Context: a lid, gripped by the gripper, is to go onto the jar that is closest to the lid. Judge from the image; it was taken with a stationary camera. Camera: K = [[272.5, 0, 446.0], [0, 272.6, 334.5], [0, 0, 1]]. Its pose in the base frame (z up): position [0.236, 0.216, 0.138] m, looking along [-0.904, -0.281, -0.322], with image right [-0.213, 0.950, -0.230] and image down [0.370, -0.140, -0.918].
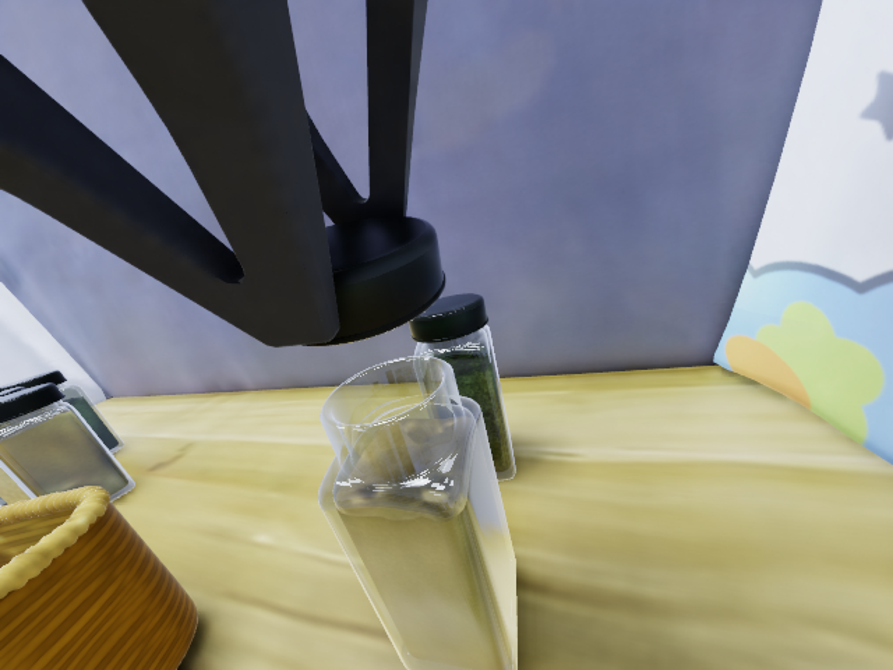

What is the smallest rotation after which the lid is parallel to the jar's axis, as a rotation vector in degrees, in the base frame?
[9, -15, 0]
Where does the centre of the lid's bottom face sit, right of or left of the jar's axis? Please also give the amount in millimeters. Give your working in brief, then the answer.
Bottom at (361, 293), jar at (387, 384)
Gap along the axis ≈ 26.0 mm
Pushed straight on, it lands at (391, 381)
Its miss has a component of 5.2 px right
Scale that way ≈ 3.64 px/mm
Offset = 5.2 / 3.64 = 1.4 mm
Final answer: Right, 1.4 mm
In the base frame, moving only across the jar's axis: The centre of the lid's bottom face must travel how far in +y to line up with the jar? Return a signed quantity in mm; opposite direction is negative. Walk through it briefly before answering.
Move right ≈ -1.4 mm, along [-0.53, 0.84, 0.00]
Move away from the camera ≈ -1.2 mm, along [-0.84, -0.53, 0.00]
y: -1.4 × 0.84 + -1.2 × -0.53 = -0.5 mm
Final answer: -0.5
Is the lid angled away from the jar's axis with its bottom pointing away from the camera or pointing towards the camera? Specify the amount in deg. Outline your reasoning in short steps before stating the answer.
If it were straight, the lid would be seen about 84° from end-on
It's seen about 66° from end-on
Its back end leans 84 - 66 = 18° towards the camera, so its bottom points away from the camera
Final answer: Away, 18°
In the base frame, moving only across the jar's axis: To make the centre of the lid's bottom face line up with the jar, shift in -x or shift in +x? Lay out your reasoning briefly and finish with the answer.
Move right ≈ -1.4 mm, along [-0.53, 0.84, 0.00]
Move away from the camera ≈ -1.2 mm, along [-0.84, -0.53, 0.00]
x: -1.4 × -0.53 + -1.2 × -0.84 = 1.8 mm
Final answer: +x
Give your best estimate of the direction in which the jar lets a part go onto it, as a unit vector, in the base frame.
[0.00, 0.00, -1.00]
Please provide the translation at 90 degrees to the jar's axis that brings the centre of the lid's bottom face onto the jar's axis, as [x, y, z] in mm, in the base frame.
[1.8, -0.6, 0.0]
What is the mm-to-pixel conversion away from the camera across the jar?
1.5
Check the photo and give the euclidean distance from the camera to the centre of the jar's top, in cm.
8.0 cm
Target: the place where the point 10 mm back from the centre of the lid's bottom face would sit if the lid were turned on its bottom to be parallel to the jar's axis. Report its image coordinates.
(348, 253)
